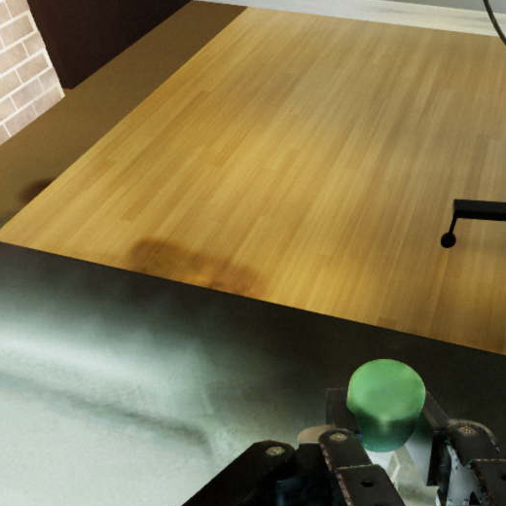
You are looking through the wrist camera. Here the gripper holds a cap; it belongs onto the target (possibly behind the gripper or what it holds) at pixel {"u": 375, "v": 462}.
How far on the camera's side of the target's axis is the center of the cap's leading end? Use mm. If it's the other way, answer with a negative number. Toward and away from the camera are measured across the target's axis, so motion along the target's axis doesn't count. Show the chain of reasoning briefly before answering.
Leading end at (378, 423), target at (375, 462)
Gap along the axis ≈ 30.1 mm
Pushed straight on, it lands at (369, 458)
Its miss has a component of 2.1 px away from the camera
Scale that way ≈ 2.09 px/mm
Offset = 2.1 / 2.09 = 1.0 mm
Answer: -1.0
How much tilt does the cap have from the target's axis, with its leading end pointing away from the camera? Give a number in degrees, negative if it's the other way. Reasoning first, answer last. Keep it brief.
If it were straight, the cap would be seen about 31° from end-on
It's seen about 32° from end-on
Its rear end leans 32 - 31 = 1° away from the camera, so its leading end points towards the camera
Answer: -1
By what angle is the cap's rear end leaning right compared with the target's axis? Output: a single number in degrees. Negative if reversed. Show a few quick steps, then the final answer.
Leading end at (378, 423)
20 mm back along its center line: (386, 392)
If it were straight, that would be at (386, 392)
The difference has a component of 0.2 px right
At about 3.06 px/mm, that's 0.2 / 3.06 = 0.1 mm
Its rear end leans asin(0.1 / 20) = 0° that way
Answer: 0
